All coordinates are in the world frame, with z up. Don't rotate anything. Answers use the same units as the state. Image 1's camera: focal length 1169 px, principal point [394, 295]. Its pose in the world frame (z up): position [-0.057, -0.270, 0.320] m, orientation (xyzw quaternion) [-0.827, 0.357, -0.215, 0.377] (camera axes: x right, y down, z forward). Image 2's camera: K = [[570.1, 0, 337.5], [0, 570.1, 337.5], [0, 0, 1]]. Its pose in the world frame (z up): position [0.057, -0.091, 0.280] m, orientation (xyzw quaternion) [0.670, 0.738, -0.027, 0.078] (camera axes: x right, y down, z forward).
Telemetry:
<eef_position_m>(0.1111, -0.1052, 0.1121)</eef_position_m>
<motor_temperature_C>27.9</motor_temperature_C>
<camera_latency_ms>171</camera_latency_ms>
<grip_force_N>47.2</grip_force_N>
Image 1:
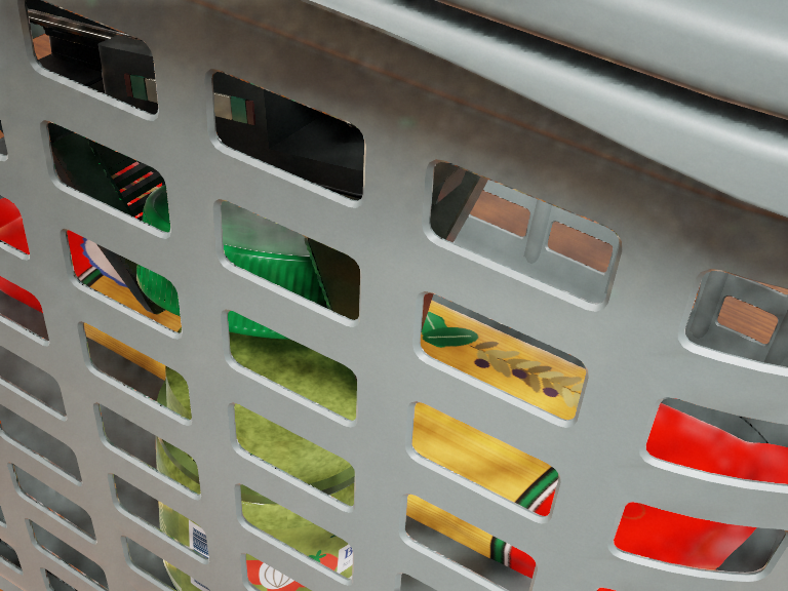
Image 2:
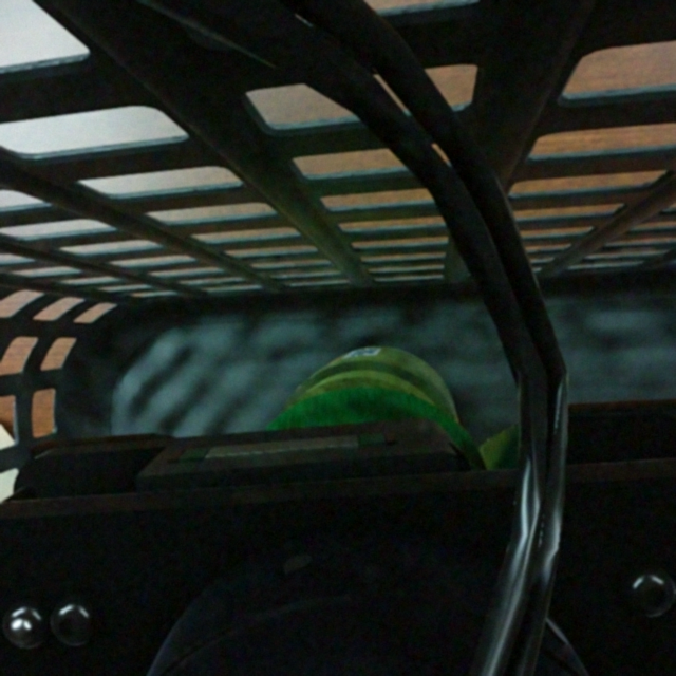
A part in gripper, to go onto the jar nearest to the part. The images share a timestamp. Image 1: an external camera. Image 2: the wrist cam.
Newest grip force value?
47.2 N

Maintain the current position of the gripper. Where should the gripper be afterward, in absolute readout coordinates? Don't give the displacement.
(0.1111, -0.1052, 0.1121)
